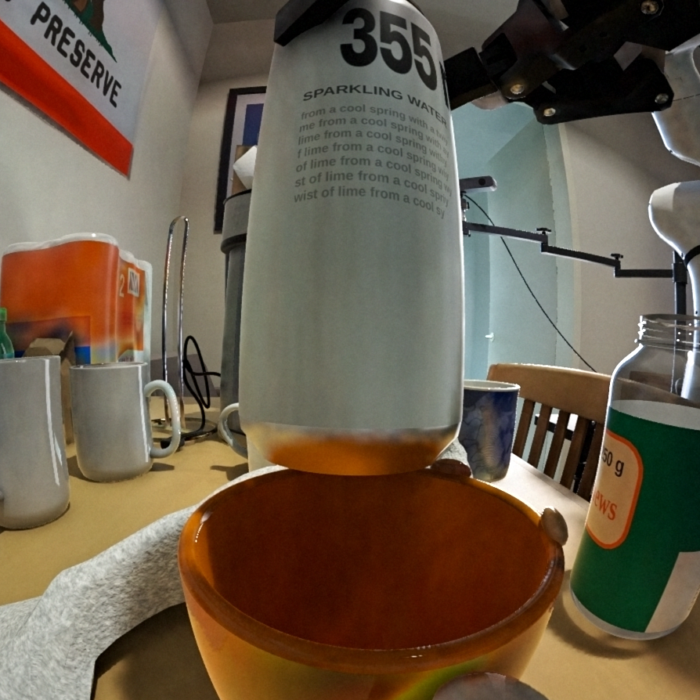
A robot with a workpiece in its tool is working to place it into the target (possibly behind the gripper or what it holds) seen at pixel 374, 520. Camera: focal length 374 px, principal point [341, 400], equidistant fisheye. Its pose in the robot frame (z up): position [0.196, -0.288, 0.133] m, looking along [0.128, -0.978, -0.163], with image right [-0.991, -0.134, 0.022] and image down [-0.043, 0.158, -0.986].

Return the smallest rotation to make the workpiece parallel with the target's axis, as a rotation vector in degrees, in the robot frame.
[-6, 0, 0]
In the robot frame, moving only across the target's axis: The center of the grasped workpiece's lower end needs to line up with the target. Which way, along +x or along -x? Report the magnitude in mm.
-x, 8.3 mm
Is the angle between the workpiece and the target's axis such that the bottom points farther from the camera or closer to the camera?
closer
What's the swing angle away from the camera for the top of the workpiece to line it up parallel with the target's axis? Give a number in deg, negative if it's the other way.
-6
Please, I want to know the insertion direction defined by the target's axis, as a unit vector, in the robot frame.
[0.00, 0.00, -1.00]
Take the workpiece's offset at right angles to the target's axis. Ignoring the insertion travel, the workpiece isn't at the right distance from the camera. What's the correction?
Bring it closer to the camera.
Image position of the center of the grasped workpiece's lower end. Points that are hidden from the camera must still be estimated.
[348, 456]
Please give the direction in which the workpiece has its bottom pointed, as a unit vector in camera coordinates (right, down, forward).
[-0.03, 1.00, 0.06]
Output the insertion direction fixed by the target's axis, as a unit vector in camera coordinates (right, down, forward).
[-0.02, 0.99, 0.16]
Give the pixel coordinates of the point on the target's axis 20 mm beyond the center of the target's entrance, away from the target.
[379, 436]
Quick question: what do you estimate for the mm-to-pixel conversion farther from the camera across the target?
2.0
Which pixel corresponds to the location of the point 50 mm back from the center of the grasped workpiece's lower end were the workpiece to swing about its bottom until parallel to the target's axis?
[353, 265]
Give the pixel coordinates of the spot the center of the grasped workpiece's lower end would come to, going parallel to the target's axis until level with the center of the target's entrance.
[347, 487]
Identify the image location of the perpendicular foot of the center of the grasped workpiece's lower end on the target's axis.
[376, 483]
